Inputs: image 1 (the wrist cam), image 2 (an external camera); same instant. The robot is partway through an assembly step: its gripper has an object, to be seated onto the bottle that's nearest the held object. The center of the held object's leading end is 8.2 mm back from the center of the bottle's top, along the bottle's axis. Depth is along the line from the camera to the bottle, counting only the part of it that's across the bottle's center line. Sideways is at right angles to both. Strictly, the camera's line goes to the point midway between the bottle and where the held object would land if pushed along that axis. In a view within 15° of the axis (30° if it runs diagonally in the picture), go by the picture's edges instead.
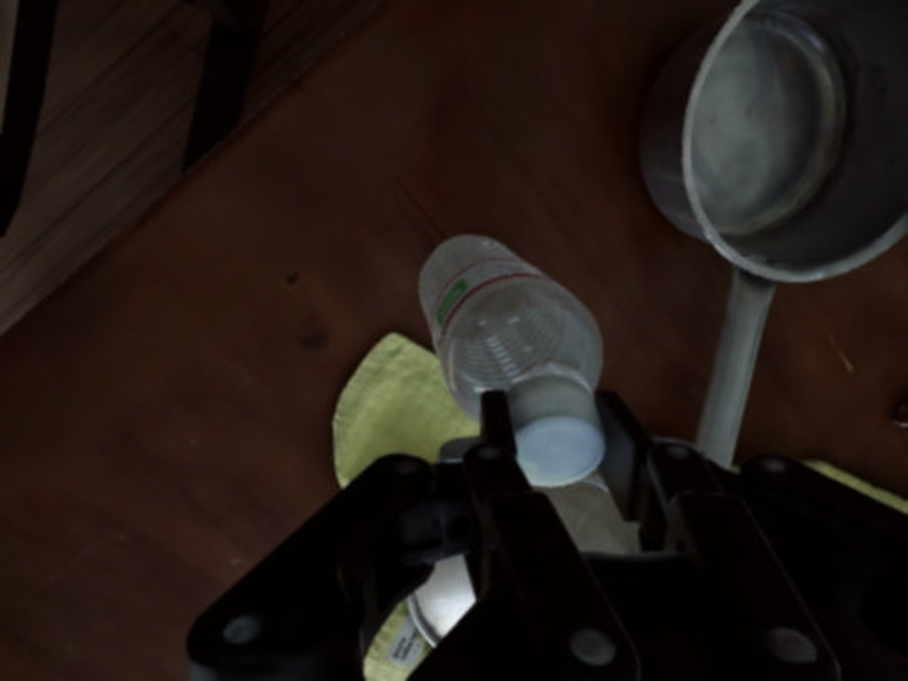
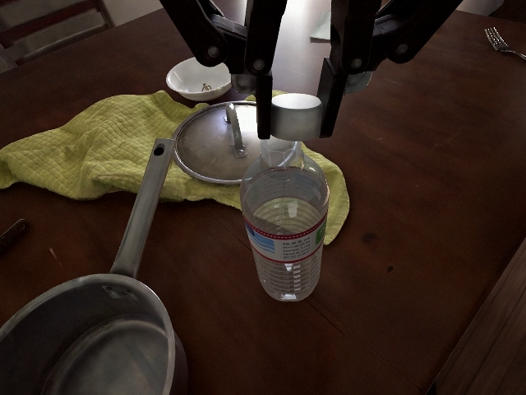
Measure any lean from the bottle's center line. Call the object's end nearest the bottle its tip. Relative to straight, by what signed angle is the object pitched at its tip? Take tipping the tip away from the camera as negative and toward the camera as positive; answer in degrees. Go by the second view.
+16°
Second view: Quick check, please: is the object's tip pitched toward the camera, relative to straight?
Yes
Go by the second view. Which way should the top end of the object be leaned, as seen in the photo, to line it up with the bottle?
Left
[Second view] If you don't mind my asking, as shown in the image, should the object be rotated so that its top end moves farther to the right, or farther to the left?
Its top end should move 5° farther to the left.
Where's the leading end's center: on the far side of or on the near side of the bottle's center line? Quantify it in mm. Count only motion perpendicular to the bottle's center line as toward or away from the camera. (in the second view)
near side, 2.8 mm
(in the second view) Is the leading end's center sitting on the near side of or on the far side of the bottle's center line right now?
near side
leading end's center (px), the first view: x=545, y=413
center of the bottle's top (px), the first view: x=561, y=411
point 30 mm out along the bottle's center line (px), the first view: x=595, y=458
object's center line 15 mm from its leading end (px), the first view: x=553, y=448
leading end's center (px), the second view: x=294, y=130
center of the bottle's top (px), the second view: x=280, y=139
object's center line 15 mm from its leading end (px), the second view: x=296, y=103
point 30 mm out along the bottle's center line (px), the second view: x=277, y=94
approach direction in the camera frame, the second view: [0.09, 0.63, 0.77]
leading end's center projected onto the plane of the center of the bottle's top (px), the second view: x=294, y=141
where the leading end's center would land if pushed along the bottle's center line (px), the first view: x=537, y=402
